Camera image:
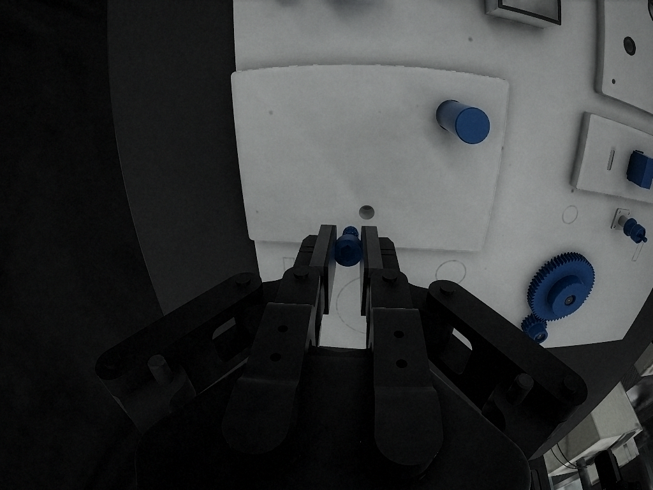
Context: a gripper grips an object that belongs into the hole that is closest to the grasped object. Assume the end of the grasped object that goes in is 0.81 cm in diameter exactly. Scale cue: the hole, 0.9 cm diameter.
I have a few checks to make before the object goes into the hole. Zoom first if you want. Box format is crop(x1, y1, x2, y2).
crop(300, 190, 410, 300)
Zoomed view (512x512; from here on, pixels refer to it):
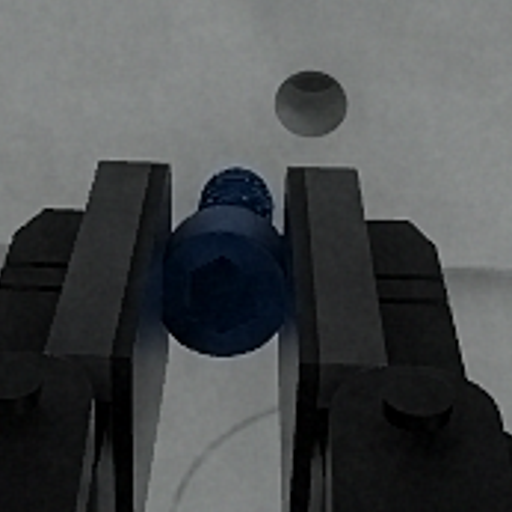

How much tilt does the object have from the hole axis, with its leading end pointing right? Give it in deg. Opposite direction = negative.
0

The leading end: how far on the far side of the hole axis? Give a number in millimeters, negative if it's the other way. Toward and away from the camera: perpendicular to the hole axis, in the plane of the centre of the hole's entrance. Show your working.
Leading end at [236, 203], hole at [310, 105]
Gap along the axis ≈ 24.4 mm
Pushed straight in, it lands at [248, 111]
Its miss has a component of 11.4 px farther from the camera
Scale that way ≈ 7.27 px/mm
Offset = 11.4 / 7.27 = 1.6 mm
Final answer: 1.6

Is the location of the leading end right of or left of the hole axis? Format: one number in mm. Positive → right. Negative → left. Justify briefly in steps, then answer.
Leading end at [236, 203], hole at [310, 105]
Gap along the axis ≈ 24.4 mm
Pushed straight in, it lands at [248, 111]
Its miss has a component of 61.5 px left
Scale that way ≈ 7.95 px/mm
Offset = 61.5 / 7.95 = 7.7 mm
Final answer: -7.7

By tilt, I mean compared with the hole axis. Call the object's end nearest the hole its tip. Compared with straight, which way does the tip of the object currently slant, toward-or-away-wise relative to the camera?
Away from the camera

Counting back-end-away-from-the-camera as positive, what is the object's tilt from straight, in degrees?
-10 degrees
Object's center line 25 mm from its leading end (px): [223, 284]
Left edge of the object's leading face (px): [199, 200]
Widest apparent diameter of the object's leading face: 74 px
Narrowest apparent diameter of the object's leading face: 70 px
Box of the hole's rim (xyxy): [275, 72, 346, 137]
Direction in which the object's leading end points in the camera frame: [0.12, -0.34, 0.93]
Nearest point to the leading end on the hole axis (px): [307, 196]
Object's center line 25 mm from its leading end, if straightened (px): [220, 326]
